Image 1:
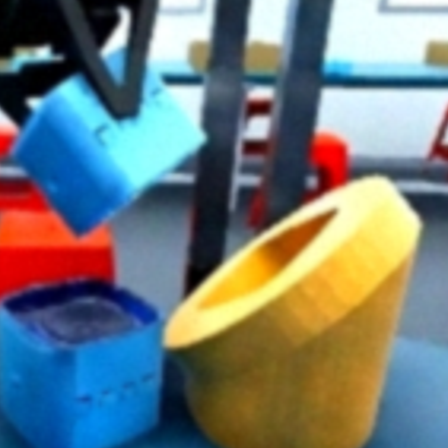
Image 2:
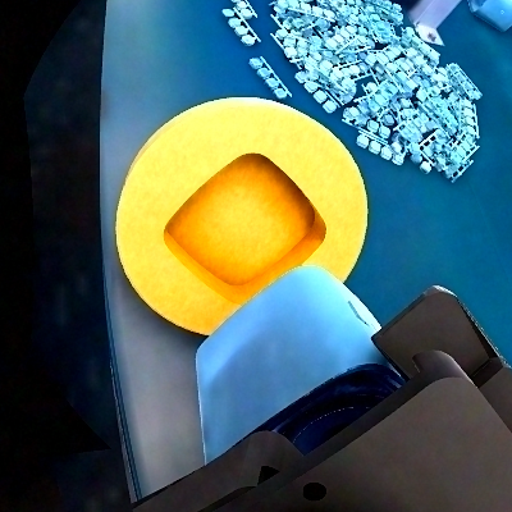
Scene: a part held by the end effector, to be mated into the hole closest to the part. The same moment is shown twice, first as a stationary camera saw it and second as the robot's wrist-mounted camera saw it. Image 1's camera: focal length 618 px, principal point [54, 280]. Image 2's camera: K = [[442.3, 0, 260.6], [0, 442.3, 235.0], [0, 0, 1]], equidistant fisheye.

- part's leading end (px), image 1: [140, 192]
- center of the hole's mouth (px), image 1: [263, 261]
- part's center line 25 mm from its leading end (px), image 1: [112, 156]
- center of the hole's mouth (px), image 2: [247, 234]
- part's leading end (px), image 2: [295, 352]
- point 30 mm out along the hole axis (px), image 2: [257, 259]
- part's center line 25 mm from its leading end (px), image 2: [310, 389]
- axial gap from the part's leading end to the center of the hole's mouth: 72.7 mm
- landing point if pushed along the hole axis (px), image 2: [262, 273]
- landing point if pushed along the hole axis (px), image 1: [225, 293]
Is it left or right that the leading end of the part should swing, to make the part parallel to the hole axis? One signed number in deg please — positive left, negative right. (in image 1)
-2
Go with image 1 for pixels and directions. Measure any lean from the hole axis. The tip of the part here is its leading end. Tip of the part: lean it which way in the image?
Right
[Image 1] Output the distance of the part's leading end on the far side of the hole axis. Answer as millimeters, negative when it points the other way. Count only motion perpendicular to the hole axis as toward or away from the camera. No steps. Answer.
-6.7
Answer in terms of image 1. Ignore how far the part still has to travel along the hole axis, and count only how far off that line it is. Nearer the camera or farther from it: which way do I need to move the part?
Farther from it.
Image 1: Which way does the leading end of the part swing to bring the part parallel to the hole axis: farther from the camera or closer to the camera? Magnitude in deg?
1° farther
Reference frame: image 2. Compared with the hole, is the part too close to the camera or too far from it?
Too far
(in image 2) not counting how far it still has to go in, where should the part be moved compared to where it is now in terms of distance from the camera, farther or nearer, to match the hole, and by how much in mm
nearer, 27.5 mm
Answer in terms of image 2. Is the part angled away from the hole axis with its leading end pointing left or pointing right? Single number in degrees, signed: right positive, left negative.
1
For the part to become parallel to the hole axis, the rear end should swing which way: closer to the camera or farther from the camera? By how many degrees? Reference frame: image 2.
2° farther
